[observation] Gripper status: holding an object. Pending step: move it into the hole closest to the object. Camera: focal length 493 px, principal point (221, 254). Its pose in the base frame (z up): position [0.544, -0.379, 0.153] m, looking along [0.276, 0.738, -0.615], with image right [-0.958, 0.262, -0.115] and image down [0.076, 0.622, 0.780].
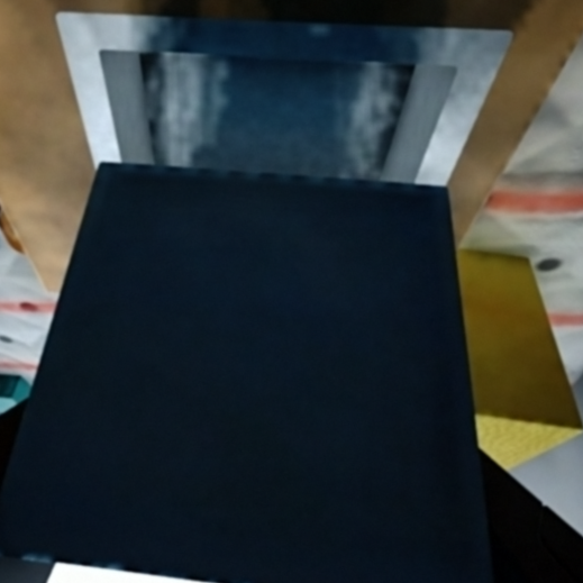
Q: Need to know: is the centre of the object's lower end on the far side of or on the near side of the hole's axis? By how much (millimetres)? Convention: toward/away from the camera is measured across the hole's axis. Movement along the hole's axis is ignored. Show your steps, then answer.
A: Leading end at (259, 255), hole at (261, 189)
Gap along the axis ≈ 8.8 mm
Pushed straight in, it lands at (262, 226)
Its miss has a component of 36.5 px to the far side
Scale that way ≈ 3.07 px/mm
Offset = 36.5 / 3.07 = 11.9 mm
=> 11.9 mm to the far side
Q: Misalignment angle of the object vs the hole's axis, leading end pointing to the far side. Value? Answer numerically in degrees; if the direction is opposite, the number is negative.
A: -10
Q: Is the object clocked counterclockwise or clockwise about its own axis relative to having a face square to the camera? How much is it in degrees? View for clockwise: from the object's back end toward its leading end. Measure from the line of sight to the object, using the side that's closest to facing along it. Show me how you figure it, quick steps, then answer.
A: Across its leading end, its midline runs from (127, 243) to (398, 267)
Square to the camera, that would run from (127, 243) to (398, 268)
So it's rolled about 0°
=> 0°
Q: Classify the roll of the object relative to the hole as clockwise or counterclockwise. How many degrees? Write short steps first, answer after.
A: Across its leading end, its midline runs from (127, 243) to (398, 267)
Matched to the hole, that would run from (127, 244) to (399, 267)
So it's rolled about 0°
=> 0°
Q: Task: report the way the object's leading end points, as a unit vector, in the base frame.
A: [-0.05, -0.16, -0.99]
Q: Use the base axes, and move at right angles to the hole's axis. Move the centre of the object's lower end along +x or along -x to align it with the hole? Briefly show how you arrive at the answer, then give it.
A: Move right ≈ -0.9 mm, along [-0.97, 0.26, 0.00]
Move to the far side ≈ -11.9 mm, along [0.26, 0.97, 0.00]
x: -0.9 × -0.97 + -11.9 × 0.26 = -2.2 mm
=> -x
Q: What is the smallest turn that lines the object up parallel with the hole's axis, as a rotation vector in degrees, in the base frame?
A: [9, -3, 0]
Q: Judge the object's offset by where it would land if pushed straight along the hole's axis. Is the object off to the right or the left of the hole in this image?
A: The right
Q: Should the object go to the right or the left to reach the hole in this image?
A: The left
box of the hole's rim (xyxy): [92, 48, 461, 283]
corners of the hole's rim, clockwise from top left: (92, 48), (461, 66), (374, 283), (142, 264)
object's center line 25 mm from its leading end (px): (250, 364)
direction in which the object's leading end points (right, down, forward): [0.12, -0.87, 0.47]
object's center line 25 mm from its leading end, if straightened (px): (251, 356)
